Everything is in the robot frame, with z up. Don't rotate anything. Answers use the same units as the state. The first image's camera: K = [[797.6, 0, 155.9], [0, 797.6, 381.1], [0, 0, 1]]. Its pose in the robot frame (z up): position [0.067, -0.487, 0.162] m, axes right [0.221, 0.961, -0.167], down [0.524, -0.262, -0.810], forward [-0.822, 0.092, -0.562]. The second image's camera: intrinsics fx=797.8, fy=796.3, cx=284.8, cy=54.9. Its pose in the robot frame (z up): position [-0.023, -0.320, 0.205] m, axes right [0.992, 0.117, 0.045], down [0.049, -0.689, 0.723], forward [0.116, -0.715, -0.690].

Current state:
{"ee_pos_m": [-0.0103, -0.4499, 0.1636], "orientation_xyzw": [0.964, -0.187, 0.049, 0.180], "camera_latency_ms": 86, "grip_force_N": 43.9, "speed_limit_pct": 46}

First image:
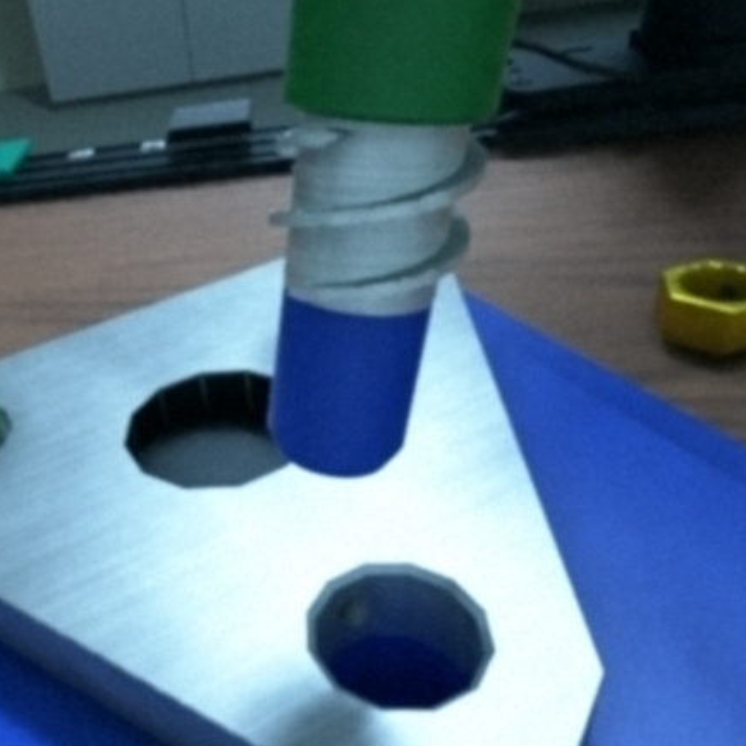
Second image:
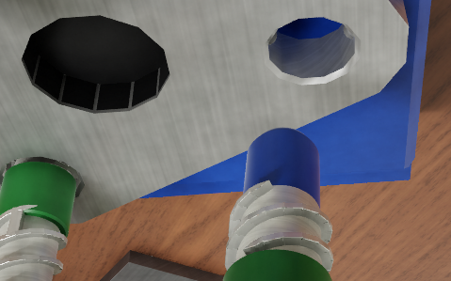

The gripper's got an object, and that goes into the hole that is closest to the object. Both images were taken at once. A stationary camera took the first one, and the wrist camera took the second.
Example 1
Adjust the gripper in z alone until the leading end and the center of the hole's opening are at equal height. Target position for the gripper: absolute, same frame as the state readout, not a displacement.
[-0.0103, -0.4499, 0.1374]

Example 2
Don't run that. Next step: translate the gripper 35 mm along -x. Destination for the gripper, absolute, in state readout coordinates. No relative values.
[-0.0453, -0.4499, 0.1636]
